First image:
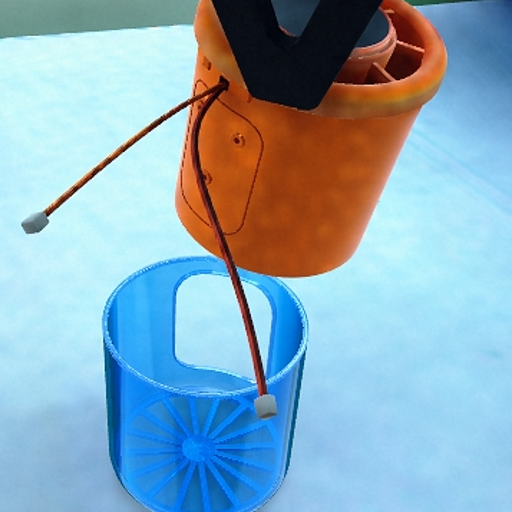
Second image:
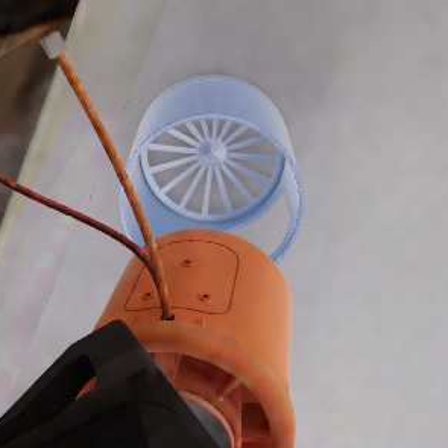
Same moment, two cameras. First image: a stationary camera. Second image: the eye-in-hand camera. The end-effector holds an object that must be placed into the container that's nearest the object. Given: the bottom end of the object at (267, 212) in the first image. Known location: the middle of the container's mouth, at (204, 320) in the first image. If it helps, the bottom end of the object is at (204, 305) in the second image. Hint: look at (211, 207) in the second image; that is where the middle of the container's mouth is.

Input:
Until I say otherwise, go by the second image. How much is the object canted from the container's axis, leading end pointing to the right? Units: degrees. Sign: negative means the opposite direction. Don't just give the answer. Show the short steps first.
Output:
Leading end at (204, 305)
30 mm back along its center line: (187, 369)
If it were straight, that would be at (202, 360)
The difference has a component of 15.1 px to the left
At about 3.93 px/mm, that's 15.1 / 3.93 = 3.8 mm
Its back end leans asin(3.8 / 30) = 7° that way, so its leading end points to the right
Answer: +7
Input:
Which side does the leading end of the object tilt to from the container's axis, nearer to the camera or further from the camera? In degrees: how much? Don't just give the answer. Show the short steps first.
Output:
Leading end at (204, 305)
30 mm back along its center line: (187, 369)
If it were straight, that would be at (202, 360)
The difference has a component of 9.9 px further from the camera
At about 3.36 px/mm, that's 9.9 / 3.36 = 2.9 mm
Its back end leans asin(2.9 / 30) = 6° that way, so its leading end points nearer to the camera
Answer: 6° nearer
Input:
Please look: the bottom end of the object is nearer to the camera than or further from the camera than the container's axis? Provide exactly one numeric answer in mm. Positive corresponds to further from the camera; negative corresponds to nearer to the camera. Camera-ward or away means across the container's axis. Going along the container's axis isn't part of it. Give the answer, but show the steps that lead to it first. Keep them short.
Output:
The second image: leading end at (204, 305), container at (211, 207)
The first image: leading end at (267, 212), container at (204, 320)
Let g be the gap along the axis, d the offset away from the second image's camera, and s the offset to the right in the second image
s ≈ -1.3 mm
In the second image it looks 27.5 mm out along the axis: 0.36 g + 0.93 d + 0.01 s = 27.5
In the first image it looks 28.8 mm out along the axis: 0.73 g + 0.4 d + 0.55 s = 28.8
Solving: g = 30.7 mm, d = 17.7 mm
Answer: +17.7
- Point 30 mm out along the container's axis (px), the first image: (208, 233)
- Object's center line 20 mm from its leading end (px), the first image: (285, 151)
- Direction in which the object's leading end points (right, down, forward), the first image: [-0.13, 0.76, 0.64]
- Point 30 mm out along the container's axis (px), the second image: (210, 247)
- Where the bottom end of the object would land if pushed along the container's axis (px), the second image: (205, 260)
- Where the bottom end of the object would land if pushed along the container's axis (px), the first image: (259, 300)
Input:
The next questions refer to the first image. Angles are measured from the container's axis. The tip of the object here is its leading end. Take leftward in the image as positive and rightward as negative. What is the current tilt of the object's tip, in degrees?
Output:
9°
